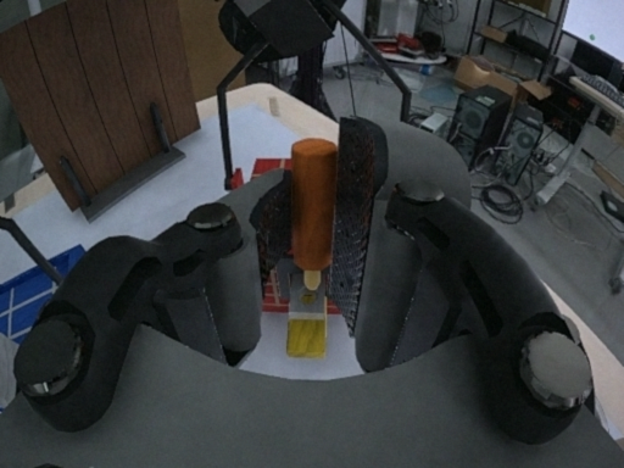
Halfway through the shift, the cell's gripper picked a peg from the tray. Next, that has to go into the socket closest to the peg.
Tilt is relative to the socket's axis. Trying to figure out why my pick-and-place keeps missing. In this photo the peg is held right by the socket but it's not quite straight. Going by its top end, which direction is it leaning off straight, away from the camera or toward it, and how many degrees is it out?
Away from the camera, 11°

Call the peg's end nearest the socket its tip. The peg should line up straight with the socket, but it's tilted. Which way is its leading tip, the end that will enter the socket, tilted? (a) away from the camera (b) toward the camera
b

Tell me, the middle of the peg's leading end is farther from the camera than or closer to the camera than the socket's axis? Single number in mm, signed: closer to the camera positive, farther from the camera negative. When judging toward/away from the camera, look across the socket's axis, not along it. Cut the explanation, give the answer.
+6

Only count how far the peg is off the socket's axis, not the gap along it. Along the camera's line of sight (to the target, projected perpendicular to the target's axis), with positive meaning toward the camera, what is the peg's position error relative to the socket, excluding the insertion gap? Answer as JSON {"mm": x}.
{"mm": 6}
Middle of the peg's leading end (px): (312, 287)
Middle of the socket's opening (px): (307, 295)
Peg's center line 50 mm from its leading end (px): (314, 173)
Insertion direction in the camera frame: [-0.01, 0.64, 0.76]
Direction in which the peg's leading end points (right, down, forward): [-0.01, 0.78, 0.62]
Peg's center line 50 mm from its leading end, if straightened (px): (314, 193)
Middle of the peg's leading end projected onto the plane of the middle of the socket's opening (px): (311, 306)
